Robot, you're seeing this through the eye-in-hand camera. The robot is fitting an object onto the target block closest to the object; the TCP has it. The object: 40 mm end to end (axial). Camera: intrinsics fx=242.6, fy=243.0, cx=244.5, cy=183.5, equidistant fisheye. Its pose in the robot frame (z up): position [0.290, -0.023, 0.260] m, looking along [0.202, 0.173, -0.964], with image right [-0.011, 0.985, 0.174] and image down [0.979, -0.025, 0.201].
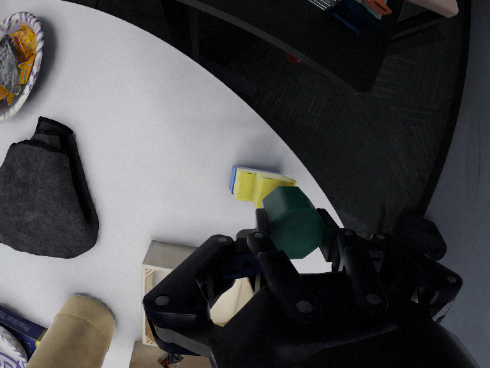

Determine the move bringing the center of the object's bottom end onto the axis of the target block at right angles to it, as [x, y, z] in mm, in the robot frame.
[-1.6, 2.5, 0.0]

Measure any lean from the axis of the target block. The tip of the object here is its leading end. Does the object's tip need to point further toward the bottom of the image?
Yes

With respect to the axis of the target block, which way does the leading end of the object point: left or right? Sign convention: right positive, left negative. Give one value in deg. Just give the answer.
9

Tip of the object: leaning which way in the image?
Right

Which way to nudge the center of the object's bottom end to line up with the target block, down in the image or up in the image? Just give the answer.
up

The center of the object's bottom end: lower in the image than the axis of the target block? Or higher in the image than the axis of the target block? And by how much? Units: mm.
lower, 1.5 mm

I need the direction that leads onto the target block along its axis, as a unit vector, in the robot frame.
[0.00, 0.00, -1.00]

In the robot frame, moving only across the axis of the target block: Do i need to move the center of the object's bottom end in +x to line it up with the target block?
no

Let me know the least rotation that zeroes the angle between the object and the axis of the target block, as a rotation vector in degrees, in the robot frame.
[-9, -8, 0]
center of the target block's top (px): [276, 196]
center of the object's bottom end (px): [285, 208]
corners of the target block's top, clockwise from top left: [263, 176], [295, 182], [287, 214], [256, 209]
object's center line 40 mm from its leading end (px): [295, 235]
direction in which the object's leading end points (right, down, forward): [-0.02, -0.33, 0.94]
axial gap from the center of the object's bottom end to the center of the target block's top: 32.5 mm
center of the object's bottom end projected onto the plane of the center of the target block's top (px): [273, 197]
